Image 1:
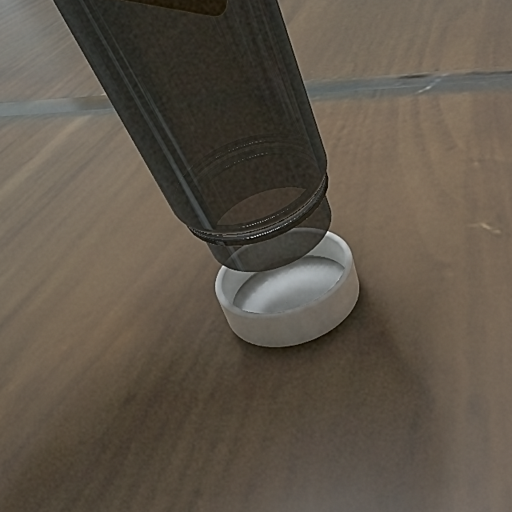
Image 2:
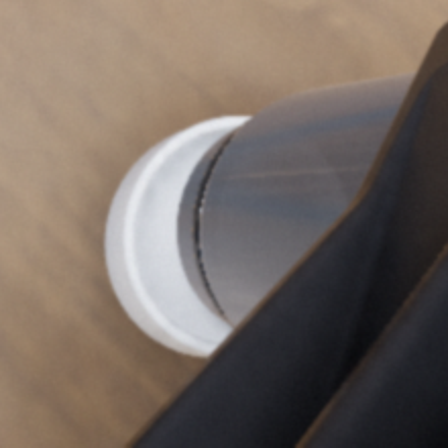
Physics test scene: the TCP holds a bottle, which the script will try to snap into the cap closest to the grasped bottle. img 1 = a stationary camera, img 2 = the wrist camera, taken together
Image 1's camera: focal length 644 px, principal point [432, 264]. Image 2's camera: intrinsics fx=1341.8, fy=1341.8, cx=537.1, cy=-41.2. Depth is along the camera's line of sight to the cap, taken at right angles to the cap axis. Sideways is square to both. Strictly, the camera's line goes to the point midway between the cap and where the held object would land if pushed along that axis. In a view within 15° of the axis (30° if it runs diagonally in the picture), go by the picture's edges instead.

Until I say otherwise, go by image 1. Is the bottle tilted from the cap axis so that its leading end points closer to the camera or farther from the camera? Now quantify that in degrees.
5° farther
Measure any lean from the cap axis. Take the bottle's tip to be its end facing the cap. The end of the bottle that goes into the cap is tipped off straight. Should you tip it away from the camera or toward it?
toward
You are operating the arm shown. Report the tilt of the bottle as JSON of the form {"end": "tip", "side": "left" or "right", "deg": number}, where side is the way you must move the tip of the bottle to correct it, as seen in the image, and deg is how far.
{"end": "tip", "side": "left", "deg": 4}
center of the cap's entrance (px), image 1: [283, 268]
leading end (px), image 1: [270, 227]
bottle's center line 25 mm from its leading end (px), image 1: [234, 142]
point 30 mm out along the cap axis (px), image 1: [249, 168]
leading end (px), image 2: [279, 224]
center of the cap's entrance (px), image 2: [243, 233]
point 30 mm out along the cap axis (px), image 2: [325, 214]
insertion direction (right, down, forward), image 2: [-0.54, 0.24, 0.81]
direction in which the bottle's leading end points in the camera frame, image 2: [-0.59, 0.15, 0.79]
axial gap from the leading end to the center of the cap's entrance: 13.2 mm
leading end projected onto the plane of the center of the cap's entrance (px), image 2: [245, 231]
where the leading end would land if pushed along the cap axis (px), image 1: [284, 268]
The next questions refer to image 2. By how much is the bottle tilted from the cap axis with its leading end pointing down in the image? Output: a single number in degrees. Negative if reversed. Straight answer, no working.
-6
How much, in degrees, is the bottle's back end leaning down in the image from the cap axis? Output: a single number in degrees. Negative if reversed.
6
